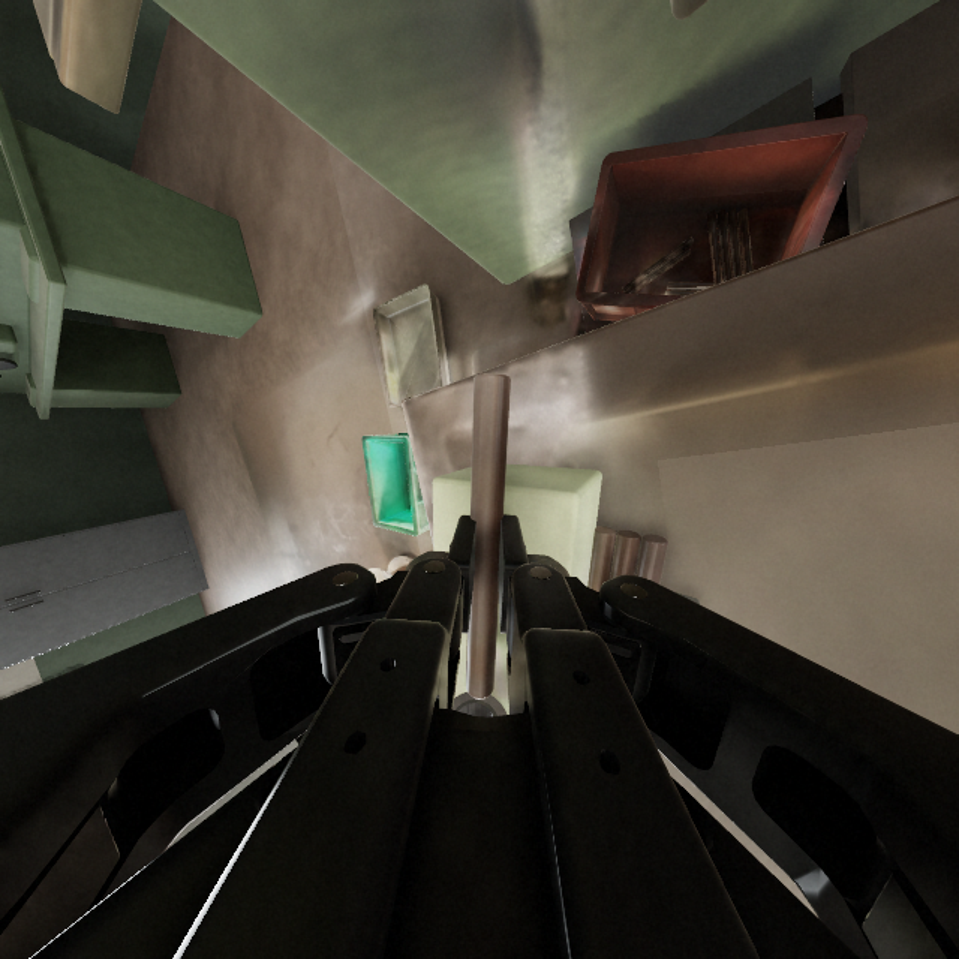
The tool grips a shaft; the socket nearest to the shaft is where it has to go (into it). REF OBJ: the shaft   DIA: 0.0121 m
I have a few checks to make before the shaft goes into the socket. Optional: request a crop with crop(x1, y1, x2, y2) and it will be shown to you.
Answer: crop(350, 580, 560, 790)
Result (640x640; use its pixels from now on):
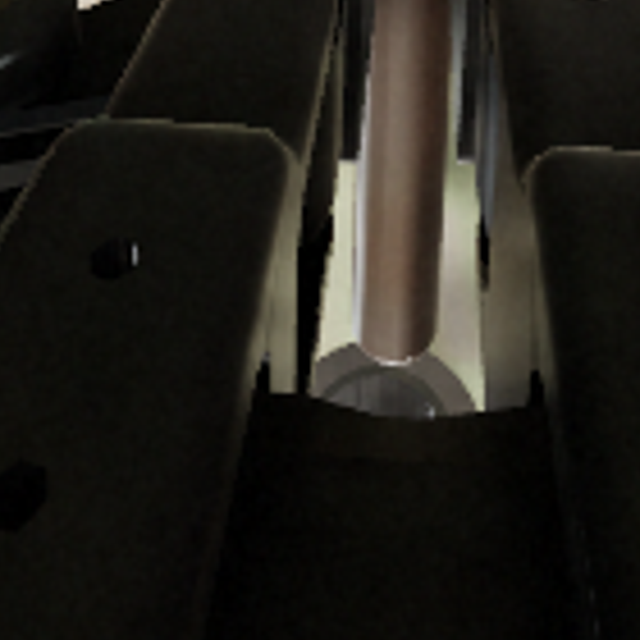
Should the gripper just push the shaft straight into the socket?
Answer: Yes. It's lined up and straight, so slide it straight in.
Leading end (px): (394, 326)
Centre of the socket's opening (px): (378, 437)
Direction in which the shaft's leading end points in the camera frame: [-0.03, 0.98, 0.22]
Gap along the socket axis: 18.4 mm
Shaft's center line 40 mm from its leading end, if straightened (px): (399, 75)
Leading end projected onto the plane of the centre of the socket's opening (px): (392, 429)
